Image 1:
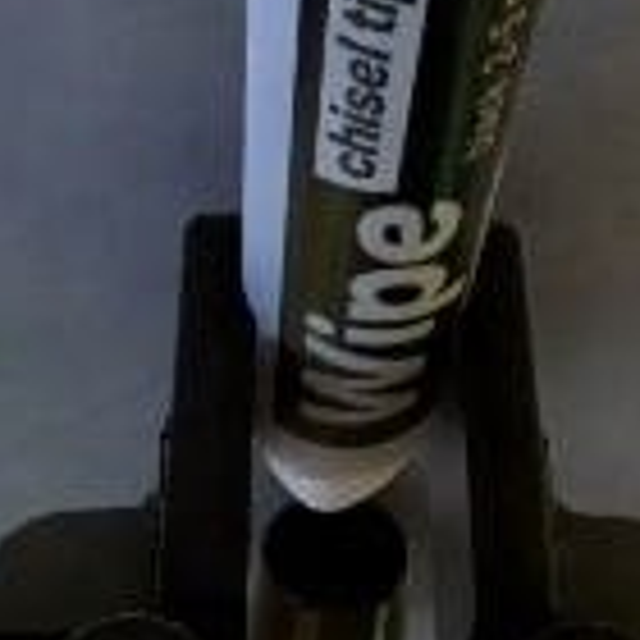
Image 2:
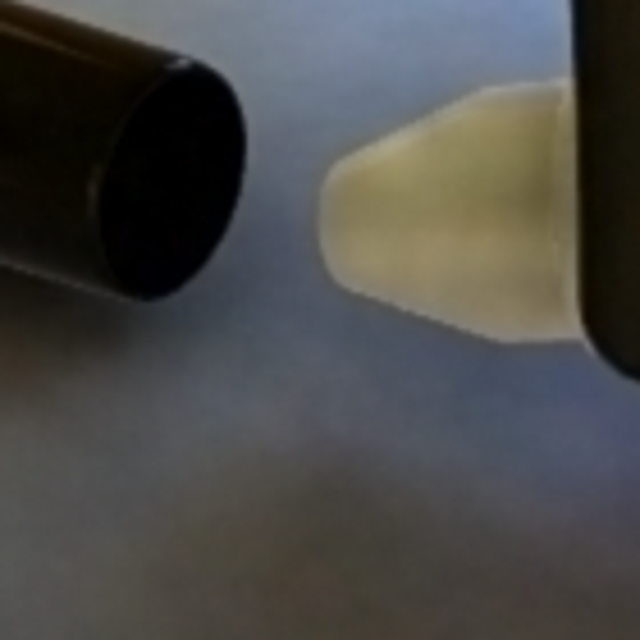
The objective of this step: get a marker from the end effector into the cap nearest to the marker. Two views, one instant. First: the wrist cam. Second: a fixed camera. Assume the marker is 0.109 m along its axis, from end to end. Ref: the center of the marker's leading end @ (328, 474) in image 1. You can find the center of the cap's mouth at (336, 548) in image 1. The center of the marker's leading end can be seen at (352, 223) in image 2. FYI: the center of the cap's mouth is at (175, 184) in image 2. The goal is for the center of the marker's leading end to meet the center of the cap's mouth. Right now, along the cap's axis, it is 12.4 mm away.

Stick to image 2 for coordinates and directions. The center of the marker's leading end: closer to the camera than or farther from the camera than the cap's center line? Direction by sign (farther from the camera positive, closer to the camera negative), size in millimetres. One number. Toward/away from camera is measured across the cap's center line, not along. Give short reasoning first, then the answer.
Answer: Image 2: leading end at (352, 223), cap at (175, 184)
Image 1: leading end at (328, 474), cap at (336, 548)
Let g be the gap along the axis, d the offset away from image 2's camera, and s the offset downward in image 2
s ≈ -0.8 mm
In image 2 it looks 11.1 mm out along the axis: 0.82 g + 0.57 d = 11.1
In image 1 it looks -1.8 mm across the axis (right is positive): -0.97 d + 0.24 s = -1.8
Solving: g = 12.4 mm, d = 1.7 mm
So: 1.7
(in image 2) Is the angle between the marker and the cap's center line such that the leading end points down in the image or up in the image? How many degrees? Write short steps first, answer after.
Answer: Leading end at (352, 223)
10 mm back along its center line: (502, 214)
If it were straight, that would be at (499, 264)
The difference has a component of 49.3 px up in the image
At about 17.66 px/mm, that's 49.3 / 17.66 = 2.8 mm
Its rear end leans asin(2.8 / 10) = 16° that way, so its leading end points down in the image
So: down, 16°
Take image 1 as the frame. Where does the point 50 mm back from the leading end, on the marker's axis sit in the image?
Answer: (366, 206)
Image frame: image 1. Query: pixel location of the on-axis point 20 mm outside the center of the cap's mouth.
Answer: (353, 424)
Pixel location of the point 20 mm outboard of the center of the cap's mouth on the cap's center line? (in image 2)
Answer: (448, 265)
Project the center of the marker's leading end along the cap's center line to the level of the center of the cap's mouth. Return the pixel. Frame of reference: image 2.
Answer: (193, 176)
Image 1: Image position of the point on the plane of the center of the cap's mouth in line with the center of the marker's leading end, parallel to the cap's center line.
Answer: (319, 549)
